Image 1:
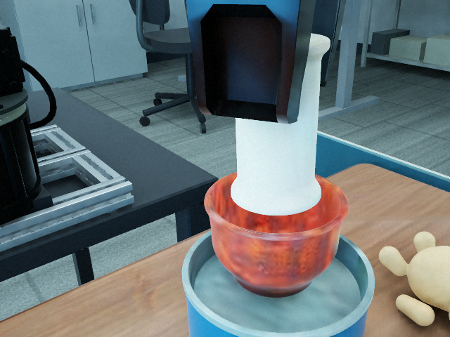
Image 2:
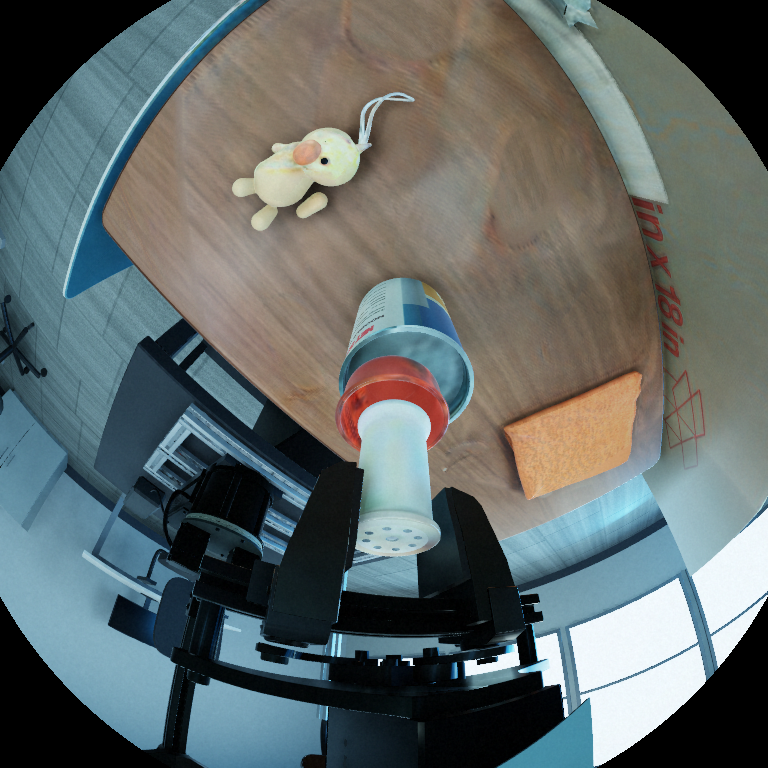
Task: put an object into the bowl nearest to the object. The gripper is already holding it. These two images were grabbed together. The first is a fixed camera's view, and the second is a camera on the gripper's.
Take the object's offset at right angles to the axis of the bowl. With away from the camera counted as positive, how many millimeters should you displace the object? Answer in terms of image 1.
1 mm
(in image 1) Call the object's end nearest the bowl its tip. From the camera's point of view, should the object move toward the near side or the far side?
Toward the far side.
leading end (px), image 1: (275, 192)
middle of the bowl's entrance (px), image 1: (275, 196)
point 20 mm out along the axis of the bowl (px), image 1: (277, 140)
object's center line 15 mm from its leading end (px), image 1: (275, 150)
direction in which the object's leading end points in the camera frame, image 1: [0.04, 0.91, 0.42]
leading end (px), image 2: (394, 426)
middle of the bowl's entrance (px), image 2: (392, 423)
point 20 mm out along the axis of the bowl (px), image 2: (391, 461)
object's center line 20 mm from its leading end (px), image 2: (393, 466)
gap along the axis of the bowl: 0.2 cm
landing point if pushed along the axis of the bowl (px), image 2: (394, 423)
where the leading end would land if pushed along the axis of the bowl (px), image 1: (275, 197)
